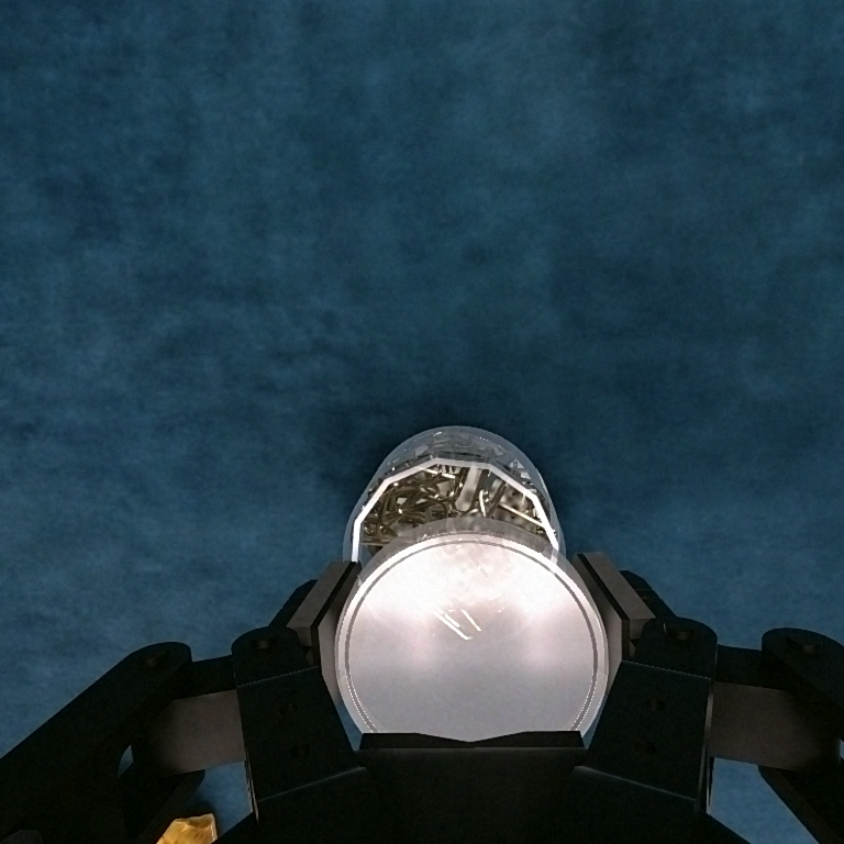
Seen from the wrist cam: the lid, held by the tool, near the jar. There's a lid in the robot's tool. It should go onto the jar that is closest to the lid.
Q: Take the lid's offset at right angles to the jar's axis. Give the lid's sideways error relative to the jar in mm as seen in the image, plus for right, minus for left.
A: +4.7 mm
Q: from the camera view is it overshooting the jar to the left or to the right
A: to the right
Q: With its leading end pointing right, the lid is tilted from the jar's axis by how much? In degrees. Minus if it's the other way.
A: -1
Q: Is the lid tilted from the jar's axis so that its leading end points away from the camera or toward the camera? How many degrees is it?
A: away, 3°
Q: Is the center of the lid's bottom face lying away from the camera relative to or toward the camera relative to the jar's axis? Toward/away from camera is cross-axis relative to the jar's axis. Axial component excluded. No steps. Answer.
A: away
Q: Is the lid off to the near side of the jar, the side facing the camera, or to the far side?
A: far
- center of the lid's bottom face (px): (469, 642)
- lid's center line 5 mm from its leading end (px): (469, 653)
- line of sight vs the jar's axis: 23°
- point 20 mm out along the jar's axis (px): (449, 596)
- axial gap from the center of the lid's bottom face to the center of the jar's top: 14.9 mm
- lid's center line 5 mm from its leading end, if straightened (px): (468, 654)
